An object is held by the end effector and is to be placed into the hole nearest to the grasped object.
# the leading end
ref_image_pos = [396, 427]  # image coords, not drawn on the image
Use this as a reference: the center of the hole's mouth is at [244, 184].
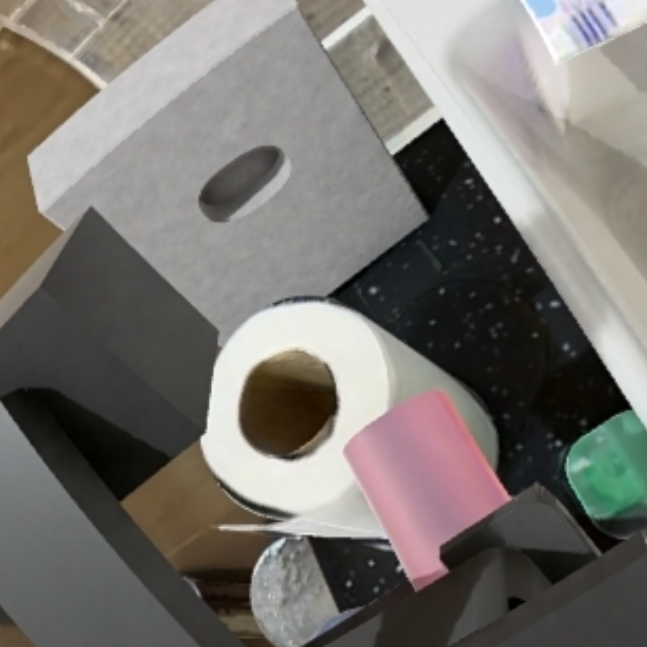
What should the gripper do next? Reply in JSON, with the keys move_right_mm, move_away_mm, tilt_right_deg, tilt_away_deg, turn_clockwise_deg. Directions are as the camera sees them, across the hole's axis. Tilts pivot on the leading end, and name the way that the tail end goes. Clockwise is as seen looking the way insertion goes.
{"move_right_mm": -0.2, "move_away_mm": 4.9, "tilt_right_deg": 4, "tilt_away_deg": -1, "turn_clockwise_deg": 0}
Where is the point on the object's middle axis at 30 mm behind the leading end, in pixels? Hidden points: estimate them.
[446, 514]
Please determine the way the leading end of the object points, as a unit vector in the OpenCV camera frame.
[-0.50, -0.73, 0.47]
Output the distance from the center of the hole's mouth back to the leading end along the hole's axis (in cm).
12.44 cm
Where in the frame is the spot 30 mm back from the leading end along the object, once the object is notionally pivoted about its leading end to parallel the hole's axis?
[451, 510]
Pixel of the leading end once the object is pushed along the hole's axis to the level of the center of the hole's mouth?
[240, 176]
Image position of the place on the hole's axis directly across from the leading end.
[399, 433]
